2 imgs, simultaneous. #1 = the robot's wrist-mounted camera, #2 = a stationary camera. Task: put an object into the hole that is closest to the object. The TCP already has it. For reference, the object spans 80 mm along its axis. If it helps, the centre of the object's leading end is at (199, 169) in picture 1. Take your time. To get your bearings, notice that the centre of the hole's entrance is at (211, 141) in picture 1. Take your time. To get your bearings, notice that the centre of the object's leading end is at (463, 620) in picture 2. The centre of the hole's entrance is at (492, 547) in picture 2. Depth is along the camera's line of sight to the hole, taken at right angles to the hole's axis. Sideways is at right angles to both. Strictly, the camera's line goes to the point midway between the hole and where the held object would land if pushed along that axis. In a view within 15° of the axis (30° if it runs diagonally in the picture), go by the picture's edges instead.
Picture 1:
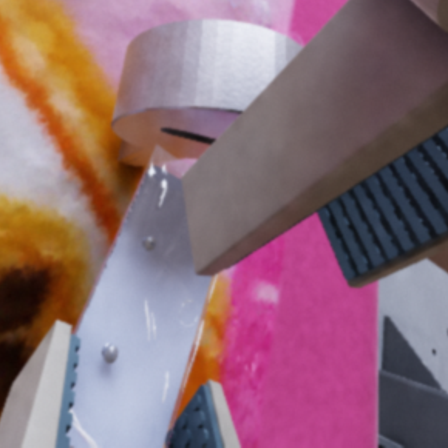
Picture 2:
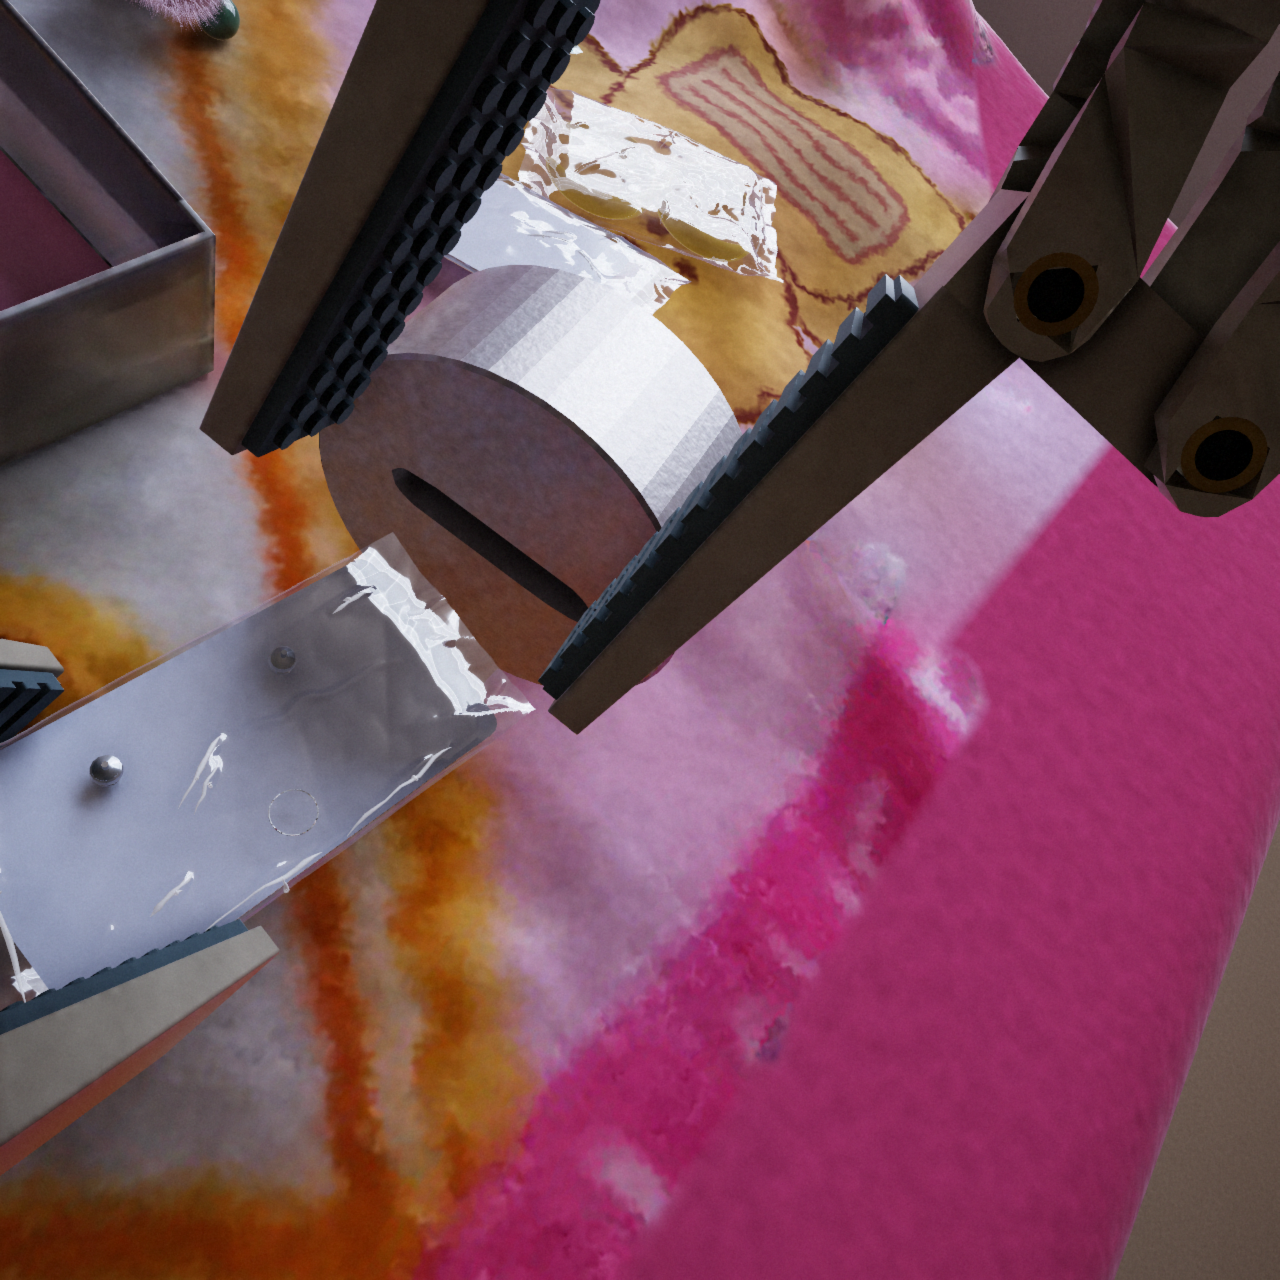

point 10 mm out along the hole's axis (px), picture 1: (209, 172)
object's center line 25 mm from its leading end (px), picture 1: (172, 243)
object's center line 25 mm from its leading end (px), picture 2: (334, 699)
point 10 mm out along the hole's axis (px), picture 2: (457, 587)
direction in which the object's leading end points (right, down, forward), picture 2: [0.67, -0.49, 0.56]
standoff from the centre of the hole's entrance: 7.8 mm
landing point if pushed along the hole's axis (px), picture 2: (489, 589)
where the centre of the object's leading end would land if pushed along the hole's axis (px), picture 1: (201, 147)

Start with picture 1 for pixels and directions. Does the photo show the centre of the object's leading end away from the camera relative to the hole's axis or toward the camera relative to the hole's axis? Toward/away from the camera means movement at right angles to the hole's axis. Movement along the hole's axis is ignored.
away

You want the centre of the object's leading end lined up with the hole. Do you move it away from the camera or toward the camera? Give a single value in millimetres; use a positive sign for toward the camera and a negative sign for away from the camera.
10.6

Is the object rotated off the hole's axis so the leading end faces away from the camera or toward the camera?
away

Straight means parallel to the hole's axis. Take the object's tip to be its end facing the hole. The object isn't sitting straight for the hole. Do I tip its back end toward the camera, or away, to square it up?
Away

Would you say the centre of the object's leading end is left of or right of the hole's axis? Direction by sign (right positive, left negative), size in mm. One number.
-3.4

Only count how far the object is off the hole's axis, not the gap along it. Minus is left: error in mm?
-3.4 mm

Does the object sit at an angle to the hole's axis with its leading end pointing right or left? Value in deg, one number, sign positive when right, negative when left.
15
